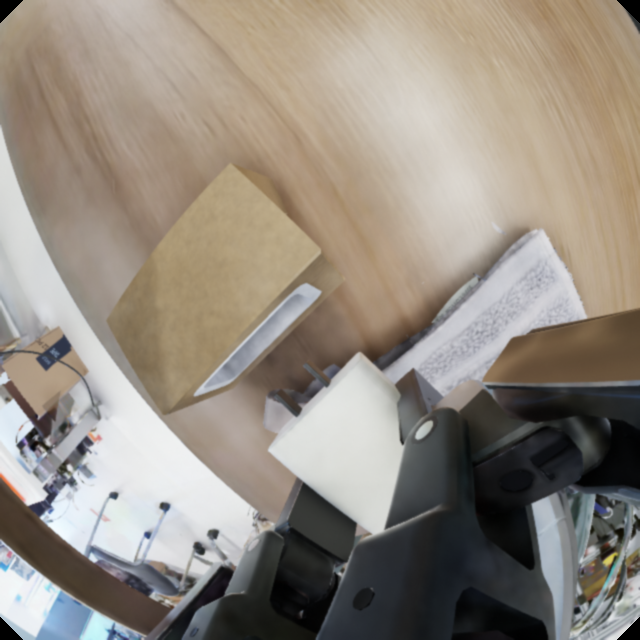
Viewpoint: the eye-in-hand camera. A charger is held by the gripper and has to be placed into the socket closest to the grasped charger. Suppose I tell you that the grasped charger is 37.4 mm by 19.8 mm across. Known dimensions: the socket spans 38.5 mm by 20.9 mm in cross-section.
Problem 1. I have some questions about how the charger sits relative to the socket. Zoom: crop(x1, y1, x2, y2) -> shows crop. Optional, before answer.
crop(140, 260, 510, 630)
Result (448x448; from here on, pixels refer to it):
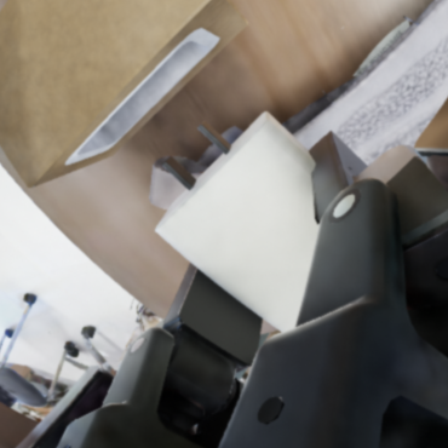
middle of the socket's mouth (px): (143, 100)
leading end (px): (183, 142)
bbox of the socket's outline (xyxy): [72, 39, 210, 157]
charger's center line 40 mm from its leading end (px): (300, 248)
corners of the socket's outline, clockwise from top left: (187, 39), (210, 47), (113, 143), (72, 157)
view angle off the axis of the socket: 76.8 degrees
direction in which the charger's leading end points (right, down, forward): [-0.72, -0.69, 0.07]
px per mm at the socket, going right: 4.2
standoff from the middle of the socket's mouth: 13.7 mm
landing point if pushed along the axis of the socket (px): (146, 99)
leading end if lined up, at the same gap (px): (181, 143)
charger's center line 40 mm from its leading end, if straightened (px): (293, 260)

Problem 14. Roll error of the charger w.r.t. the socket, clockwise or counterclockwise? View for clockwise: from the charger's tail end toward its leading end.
clockwise

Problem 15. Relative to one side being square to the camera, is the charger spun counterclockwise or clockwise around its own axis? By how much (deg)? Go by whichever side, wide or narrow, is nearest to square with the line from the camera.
counterclockwise, 17.0 degrees

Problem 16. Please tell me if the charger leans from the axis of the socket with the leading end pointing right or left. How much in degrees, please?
left, 5.0 degrees

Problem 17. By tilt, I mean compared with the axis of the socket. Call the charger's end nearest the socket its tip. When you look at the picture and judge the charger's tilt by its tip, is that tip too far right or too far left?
The tip is too far left.

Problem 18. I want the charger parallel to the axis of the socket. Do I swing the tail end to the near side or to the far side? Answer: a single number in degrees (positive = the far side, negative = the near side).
-3.7

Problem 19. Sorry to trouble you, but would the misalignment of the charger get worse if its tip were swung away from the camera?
No

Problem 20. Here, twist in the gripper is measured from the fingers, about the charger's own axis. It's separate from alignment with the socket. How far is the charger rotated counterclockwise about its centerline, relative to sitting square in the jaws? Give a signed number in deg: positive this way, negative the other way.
-8.7
